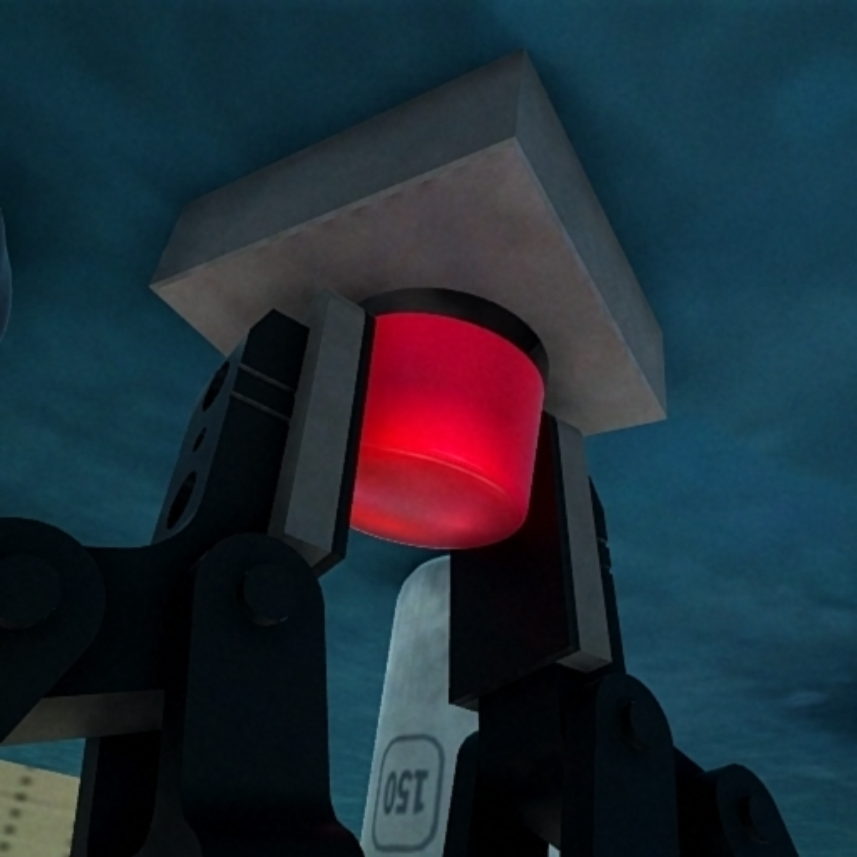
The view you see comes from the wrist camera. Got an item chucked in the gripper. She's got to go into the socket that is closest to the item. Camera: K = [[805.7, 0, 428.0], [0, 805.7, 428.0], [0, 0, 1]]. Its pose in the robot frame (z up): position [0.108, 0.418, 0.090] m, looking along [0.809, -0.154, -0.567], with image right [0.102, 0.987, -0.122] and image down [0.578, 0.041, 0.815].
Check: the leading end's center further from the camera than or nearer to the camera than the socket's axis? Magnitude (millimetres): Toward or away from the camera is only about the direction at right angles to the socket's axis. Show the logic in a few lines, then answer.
Leading end at (435,381), socket at (437,367)
Gap along the axis ≈ 4.5 mm
Pushed straight in, it lands at (439,356)
Its miss has a component of 10.8 px nearer to the camera
Scale that way ≈ 4.47 px/mm
Offset = 10.8 / 4.47 = 2.4 mm
Answer: Nearer, 2.4 mm
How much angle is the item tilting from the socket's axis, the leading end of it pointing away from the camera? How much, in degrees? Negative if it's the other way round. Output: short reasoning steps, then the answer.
If it were straight, the item would be seen about 52° from end-on
It's seen about 58° from end-on
Its tail end leans 58 - 52 = 6° further from the camera, so its leading end points nearer to the camera
Answer: -6
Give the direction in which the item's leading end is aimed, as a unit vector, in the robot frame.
[-0.08, 0.07, -0.99]
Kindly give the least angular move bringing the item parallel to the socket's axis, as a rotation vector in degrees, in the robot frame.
[-4, -5, 0]
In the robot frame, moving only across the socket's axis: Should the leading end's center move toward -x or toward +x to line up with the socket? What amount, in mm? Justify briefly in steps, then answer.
Move to the right ≈ 0.0 mm, along [0.19, 0.98, 0.00]
Move further from the camera ≈ 2.4 mm, along [0.98, -0.19, 0.00]
x: 0.0 × 0.19 + 2.4 × 0.98 = 2.4 mm
Answer: +x, 2.4 mm
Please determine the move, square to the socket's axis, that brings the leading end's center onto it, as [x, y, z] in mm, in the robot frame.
[2.4, -0.5, 0.0]
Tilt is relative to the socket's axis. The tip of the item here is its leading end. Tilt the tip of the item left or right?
Left
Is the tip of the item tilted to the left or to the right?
The tip is tilted to the right.
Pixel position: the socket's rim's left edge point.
(327,350)
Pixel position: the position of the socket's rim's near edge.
(449,289)
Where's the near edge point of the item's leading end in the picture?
(444,316)
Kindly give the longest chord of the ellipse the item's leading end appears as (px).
218 px
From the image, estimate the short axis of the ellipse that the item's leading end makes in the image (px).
117 px
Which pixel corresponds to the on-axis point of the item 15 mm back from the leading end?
(414,478)
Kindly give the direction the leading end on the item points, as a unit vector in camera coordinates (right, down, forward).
[0.18, -0.86, 0.48]
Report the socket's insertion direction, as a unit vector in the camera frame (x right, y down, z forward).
[0.12, -0.81, 0.57]
